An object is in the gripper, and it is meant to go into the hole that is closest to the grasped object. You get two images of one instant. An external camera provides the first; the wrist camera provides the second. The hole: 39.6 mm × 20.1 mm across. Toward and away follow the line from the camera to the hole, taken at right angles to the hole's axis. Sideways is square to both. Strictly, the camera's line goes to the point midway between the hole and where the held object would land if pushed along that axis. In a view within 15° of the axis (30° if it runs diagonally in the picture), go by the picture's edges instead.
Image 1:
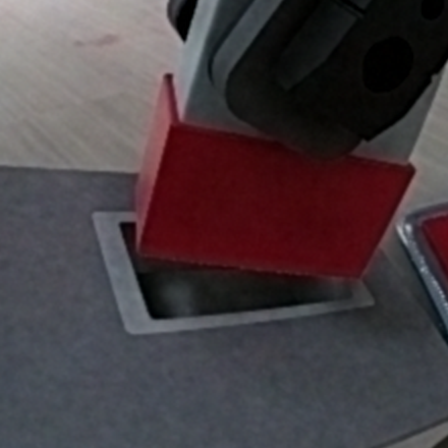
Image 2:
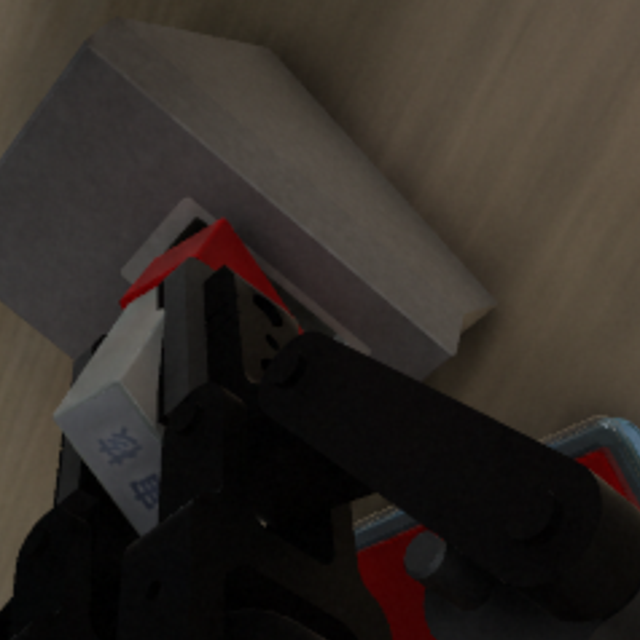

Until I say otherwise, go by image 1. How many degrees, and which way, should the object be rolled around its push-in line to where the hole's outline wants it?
16° counterclockwise.
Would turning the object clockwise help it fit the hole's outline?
No.
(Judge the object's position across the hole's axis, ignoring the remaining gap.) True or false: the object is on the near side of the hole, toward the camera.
False
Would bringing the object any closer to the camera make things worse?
No
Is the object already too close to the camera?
No
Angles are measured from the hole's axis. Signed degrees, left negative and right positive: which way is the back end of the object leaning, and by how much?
-7°
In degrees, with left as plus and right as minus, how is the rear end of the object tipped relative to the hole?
+7°
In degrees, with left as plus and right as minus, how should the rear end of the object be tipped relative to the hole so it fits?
-7°
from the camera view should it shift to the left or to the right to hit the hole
to the right
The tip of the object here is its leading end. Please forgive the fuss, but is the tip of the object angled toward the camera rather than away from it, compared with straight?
Yes
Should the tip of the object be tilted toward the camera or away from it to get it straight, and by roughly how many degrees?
Away from the camera, 4°
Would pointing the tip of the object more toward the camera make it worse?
Yes
